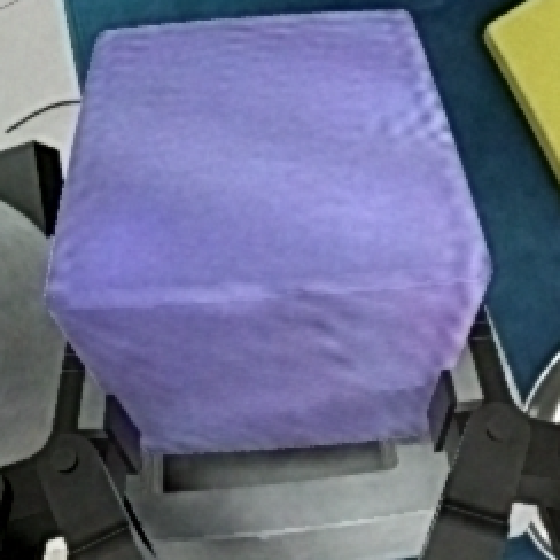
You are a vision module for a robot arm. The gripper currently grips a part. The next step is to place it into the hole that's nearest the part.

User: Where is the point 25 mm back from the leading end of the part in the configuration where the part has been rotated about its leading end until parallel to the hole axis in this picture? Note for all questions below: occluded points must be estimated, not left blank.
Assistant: (269, 257)

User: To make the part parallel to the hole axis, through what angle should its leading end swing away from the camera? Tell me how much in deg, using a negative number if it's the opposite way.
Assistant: -10

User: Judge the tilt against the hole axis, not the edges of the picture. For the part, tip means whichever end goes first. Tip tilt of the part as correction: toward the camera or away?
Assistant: As correction, the tip should be tilted 10° toward the camera.

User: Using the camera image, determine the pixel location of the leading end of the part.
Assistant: (276, 323)

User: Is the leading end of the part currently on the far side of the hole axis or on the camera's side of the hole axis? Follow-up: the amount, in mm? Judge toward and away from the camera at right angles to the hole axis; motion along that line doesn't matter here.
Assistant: 3 mm to the camera's side

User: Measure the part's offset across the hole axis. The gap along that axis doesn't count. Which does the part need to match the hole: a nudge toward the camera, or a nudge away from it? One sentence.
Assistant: It needs a nudge away from the camera.

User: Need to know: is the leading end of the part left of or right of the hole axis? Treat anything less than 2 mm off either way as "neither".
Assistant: Right

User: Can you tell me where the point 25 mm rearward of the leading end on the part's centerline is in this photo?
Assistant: (271, 271)

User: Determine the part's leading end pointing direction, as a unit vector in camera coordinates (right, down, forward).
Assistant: [0.02, 0.62, 0.78]

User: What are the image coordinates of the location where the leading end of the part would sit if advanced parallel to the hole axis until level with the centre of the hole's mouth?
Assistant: (283, 383)

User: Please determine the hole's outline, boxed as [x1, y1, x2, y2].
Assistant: [140, 278, 400, 494]

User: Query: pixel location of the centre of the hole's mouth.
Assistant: (259, 377)

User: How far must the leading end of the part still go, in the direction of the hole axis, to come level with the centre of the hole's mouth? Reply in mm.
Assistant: 29 mm

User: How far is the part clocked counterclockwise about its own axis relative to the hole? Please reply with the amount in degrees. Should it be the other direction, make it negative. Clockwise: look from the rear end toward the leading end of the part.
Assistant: -2

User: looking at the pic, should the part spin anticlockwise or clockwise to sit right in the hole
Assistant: anticlockwise

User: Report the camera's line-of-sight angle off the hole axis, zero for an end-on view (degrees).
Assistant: 35

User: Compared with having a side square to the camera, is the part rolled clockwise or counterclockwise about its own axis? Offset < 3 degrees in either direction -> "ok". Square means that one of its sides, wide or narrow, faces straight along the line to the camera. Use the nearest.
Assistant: ok
